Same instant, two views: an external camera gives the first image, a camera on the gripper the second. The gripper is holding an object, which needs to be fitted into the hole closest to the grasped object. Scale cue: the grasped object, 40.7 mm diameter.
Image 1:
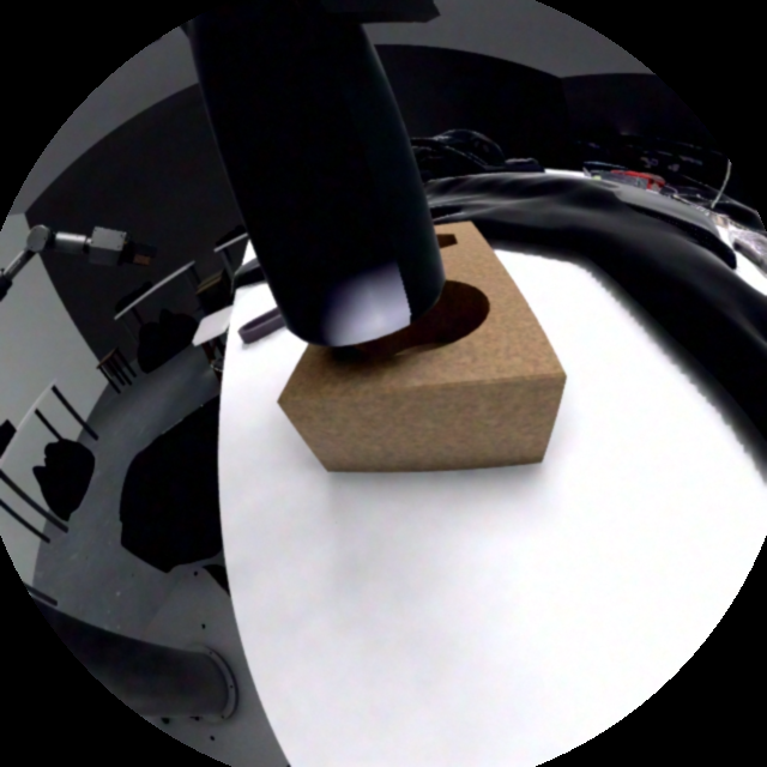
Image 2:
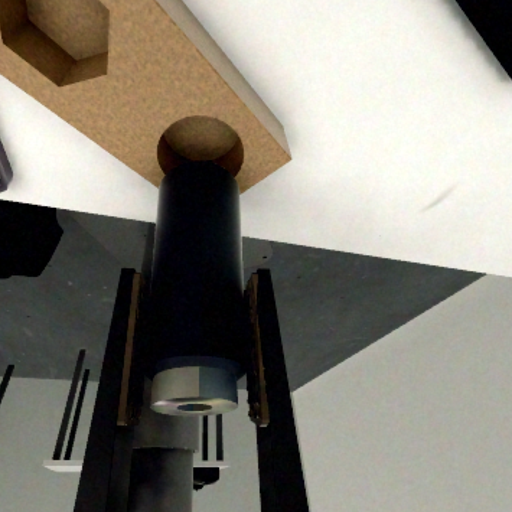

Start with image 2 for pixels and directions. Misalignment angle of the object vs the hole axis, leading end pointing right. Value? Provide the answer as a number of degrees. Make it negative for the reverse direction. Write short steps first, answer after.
Leading end at (199, 191)
50 mm back along its center line: (198, 272)
If it were straight, that would be at (197, 272)
The difference has a component of 0.9 px right
At about 2.42 px/mm, that's 0.9 / 2.42 = 0.4 mm
Its rear end leans asin(0.4 / 50) = 0° that way
=> 0
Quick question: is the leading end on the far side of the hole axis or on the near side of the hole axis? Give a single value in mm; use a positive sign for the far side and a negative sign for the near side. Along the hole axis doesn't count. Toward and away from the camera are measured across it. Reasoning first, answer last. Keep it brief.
Image 2: leading end at (199, 191), hole at (200, 157)
Image 1: leading end at (365, 300), hole at (414, 309)
Let g be the gap along the axis, d the offset away from image 2's camera, and s the offset to the right in image 2
s ≈ -0.2 mm
In image 2 it looks 16.6 mm out along the axis: 0.57 g + 0.82 d = 16.6
In image 1 it looks 4.7 mm out along the axis: 0.89 g - 0.26 d - 0.37 s = 4.7
Solving: g = 9.2 mm, d = 13.8 mm
=> 13.8
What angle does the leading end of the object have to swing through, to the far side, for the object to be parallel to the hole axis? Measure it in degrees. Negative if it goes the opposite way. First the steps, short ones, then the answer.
Leading end at (199, 191)
50 mm back along its center line: (198, 272)
If it were straight, that would be at (197, 272)
The difference has a component of 0.8 px to the far side
At about 1.38 px/mm, that's 0.8 / 1.38 = 0.6 mm
Its rear end leans asin(0.6 / 50) = 1° that way, so its leading end points to the near side
=> 1
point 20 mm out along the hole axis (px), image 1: (398, 242)
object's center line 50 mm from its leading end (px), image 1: (300, 106)
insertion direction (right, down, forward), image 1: [0.25, 0.73, 0.64]
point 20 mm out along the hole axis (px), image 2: (200, 183)
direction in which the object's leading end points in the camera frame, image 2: [-0.02, -0.80, 0.60]
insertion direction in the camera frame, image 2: [-0.01, -0.79, 0.61]
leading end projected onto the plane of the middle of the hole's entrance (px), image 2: (199, 179)
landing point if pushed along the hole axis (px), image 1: (375, 331)
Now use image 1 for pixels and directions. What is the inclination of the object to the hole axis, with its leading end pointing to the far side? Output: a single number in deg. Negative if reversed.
1
